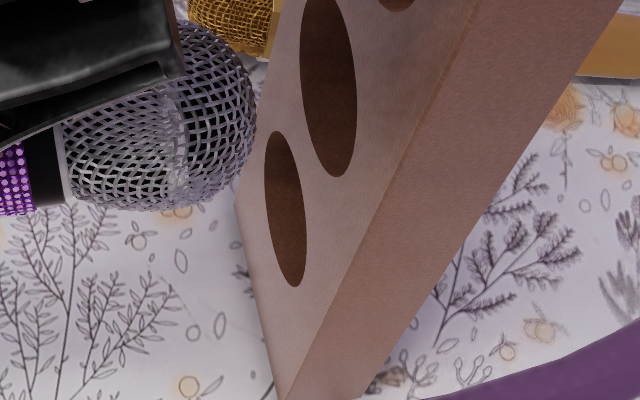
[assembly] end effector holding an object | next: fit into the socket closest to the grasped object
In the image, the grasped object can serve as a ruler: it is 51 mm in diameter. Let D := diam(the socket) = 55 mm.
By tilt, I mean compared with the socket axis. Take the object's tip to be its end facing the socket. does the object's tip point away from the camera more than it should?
no
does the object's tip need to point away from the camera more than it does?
yes
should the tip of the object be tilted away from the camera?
yes
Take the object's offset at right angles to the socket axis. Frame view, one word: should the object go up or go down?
up
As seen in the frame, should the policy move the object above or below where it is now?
Above
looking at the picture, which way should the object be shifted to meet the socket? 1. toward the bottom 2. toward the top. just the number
2
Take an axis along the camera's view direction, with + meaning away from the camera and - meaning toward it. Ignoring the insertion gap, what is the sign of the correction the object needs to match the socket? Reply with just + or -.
+
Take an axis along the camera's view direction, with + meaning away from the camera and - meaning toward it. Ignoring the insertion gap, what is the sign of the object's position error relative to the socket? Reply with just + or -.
-
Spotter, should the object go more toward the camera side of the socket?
No
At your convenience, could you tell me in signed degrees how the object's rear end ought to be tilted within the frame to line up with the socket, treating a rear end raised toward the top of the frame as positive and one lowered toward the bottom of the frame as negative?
+2°
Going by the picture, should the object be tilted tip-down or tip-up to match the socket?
tip-down
